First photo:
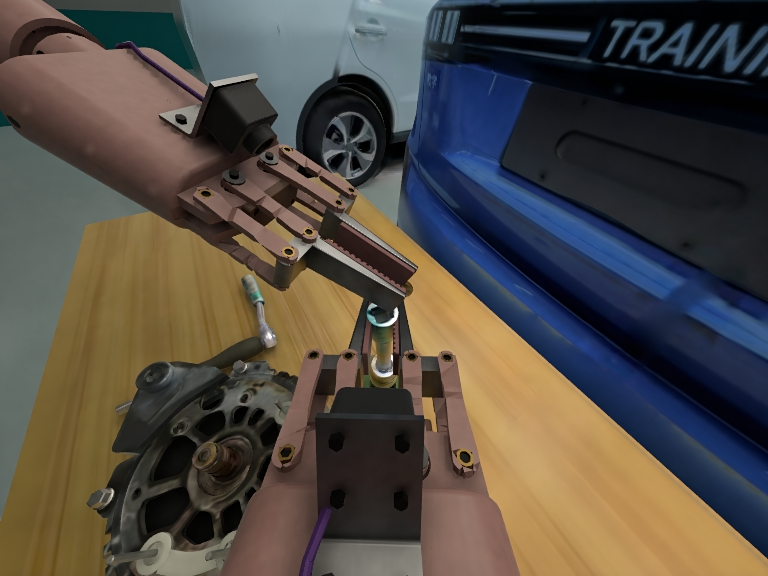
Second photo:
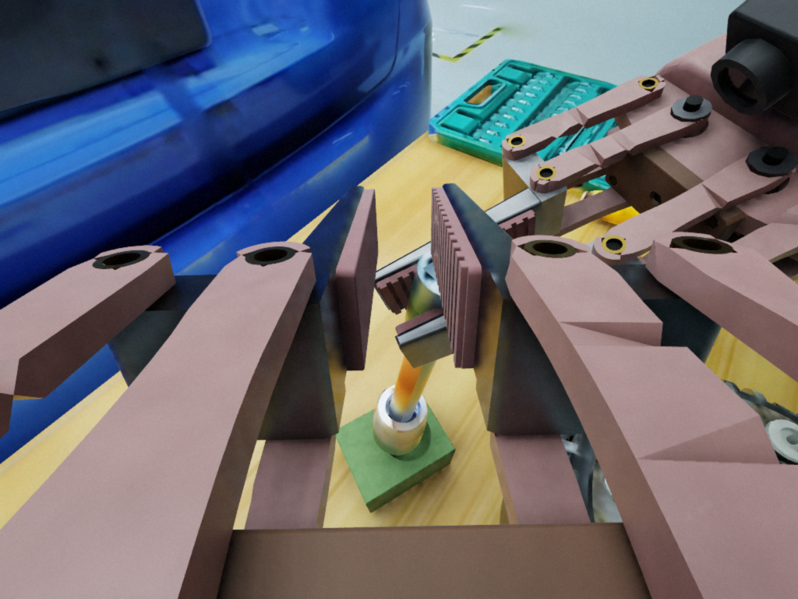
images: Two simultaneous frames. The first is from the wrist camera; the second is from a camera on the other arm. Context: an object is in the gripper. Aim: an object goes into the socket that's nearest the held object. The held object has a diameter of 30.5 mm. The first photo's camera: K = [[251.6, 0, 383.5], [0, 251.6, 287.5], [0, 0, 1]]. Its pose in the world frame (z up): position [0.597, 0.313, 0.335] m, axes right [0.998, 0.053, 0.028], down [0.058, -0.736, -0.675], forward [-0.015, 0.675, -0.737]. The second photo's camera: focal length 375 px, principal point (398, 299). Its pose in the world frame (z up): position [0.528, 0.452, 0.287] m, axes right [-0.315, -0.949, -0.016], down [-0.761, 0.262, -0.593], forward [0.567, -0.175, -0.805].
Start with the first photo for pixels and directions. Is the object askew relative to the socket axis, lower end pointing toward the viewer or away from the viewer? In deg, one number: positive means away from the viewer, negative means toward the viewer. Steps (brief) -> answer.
Lower end at (383, 375)
50 mm back along its center line: (384, 359)
If it were straight, that would be at (384, 354)
The difference has a component of 4.7 px toward the viewer
At about 0.93 px/mm, that's 4.7 / 0.93 = 5.1 mm
Its back end leans asin(5.1 / 50) = 6° that way, so its lower end points away from the viewer
Answer: +6
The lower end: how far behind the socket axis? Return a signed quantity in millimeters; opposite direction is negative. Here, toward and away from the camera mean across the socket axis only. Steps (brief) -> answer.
The first photo: lower end at (383, 375), socket at (382, 386)
The second photo: lower end at (397, 429), socket at (406, 434)
Let g be the gap along the axis, d the offset away from the first photo's camera, and s the offset to the right in the first photo
s ≈ 0.2 mm
In the first photo it looks 11.5 mm out along the axis: 0.36 g + 0.93 d = 11.5
In the second photo it looks 2.9 mm out along the axis: 0.28 g - 0.31 d + 0.91 s = 2.9
Solving: g = 16.4 mm, d = 6.0 mm
Answer: +6.0
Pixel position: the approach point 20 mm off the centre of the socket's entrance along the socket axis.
(382, 379)
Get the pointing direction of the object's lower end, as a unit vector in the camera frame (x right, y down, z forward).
[-0.02, 0.60, 0.80]
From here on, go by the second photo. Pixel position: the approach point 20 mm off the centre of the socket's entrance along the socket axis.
(406, 424)
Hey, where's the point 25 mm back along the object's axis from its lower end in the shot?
(400, 414)
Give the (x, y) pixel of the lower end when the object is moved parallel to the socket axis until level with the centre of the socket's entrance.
(397, 437)
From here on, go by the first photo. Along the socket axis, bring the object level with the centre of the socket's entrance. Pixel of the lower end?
(382, 381)
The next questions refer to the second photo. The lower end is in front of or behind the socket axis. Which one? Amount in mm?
1.5 mm in front
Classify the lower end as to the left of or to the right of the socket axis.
Left
